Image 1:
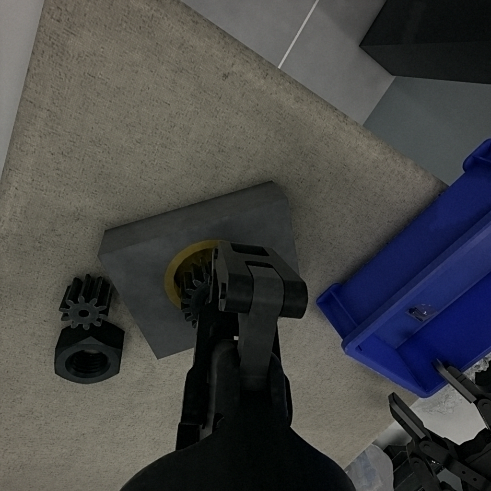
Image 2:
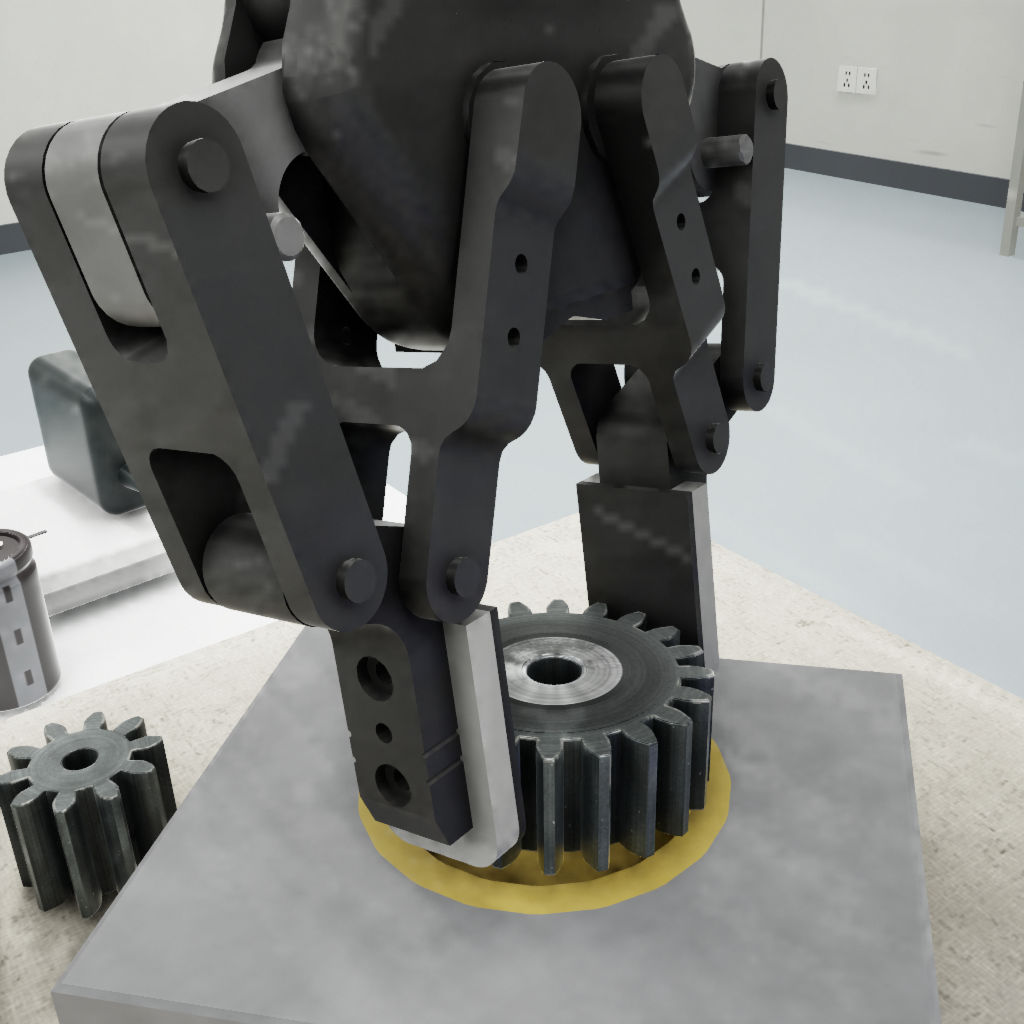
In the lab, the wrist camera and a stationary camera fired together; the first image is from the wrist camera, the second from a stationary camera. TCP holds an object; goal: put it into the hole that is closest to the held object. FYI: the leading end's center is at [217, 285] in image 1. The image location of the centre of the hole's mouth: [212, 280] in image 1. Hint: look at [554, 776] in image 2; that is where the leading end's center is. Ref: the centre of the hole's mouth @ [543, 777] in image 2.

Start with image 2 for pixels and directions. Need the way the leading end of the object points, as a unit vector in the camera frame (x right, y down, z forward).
[0.02, 0.92, 0.38]

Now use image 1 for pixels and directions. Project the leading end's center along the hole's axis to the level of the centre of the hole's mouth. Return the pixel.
[217, 282]

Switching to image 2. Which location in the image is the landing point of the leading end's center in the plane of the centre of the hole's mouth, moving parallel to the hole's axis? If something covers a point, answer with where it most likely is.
[555, 792]

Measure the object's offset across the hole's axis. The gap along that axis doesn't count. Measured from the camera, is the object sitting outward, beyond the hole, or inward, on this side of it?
Inward

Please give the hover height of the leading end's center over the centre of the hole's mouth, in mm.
3.3

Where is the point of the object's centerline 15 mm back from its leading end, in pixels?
[554, 697]

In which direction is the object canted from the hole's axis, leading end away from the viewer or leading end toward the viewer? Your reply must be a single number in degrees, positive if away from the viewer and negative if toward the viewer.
-4

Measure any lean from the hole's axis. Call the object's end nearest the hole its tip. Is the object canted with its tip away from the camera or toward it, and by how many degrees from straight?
Tip toward the camera, 4°

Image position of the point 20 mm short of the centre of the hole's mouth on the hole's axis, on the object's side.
[540, 678]

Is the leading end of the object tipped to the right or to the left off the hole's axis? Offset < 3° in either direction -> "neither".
neither

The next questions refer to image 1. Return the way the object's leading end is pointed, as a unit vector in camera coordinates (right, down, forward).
[-0.22, -0.44, 0.87]

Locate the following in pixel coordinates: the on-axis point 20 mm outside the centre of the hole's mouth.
[216, 299]
